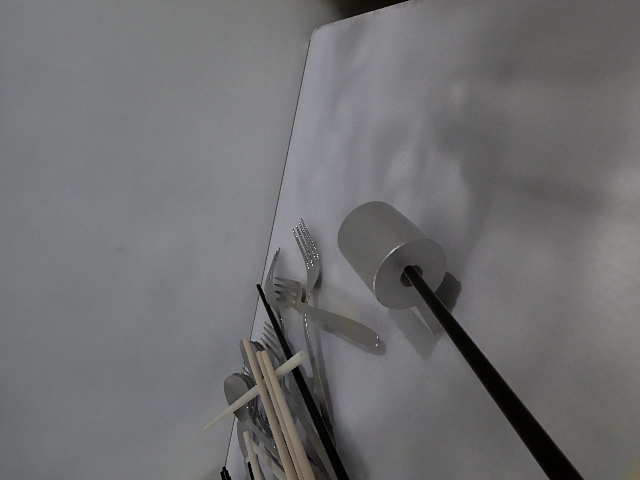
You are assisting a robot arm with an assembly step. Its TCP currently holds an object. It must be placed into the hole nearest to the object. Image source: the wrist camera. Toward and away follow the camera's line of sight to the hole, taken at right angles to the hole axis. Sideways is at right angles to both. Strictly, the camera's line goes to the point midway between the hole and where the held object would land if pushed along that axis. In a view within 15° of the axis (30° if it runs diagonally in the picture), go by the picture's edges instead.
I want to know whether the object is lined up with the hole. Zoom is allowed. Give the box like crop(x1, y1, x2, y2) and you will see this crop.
crop(360, 220, 460, 320)
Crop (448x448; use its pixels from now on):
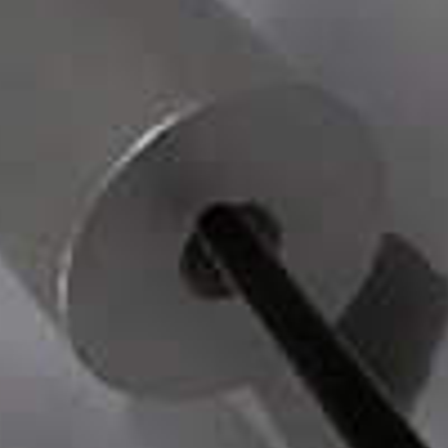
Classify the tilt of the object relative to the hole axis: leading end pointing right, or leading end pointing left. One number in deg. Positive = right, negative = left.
+5
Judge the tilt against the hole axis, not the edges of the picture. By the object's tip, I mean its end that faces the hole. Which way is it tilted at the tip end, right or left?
right
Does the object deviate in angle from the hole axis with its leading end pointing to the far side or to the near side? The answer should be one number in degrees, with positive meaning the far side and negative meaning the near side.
+7
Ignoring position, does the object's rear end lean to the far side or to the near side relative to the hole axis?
near side
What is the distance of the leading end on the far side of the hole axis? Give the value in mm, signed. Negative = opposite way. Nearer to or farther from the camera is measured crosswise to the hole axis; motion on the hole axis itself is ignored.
-7.1
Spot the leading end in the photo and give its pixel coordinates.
(215, 220)
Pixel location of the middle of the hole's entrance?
(231, 251)
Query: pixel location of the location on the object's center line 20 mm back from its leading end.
(304, 339)
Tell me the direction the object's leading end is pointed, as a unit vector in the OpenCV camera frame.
[-0.19, -0.43, 0.88]
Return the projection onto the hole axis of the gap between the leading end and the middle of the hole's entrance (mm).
2.7
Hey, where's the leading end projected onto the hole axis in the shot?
(245, 266)
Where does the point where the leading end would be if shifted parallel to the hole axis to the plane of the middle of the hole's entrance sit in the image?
(200, 205)
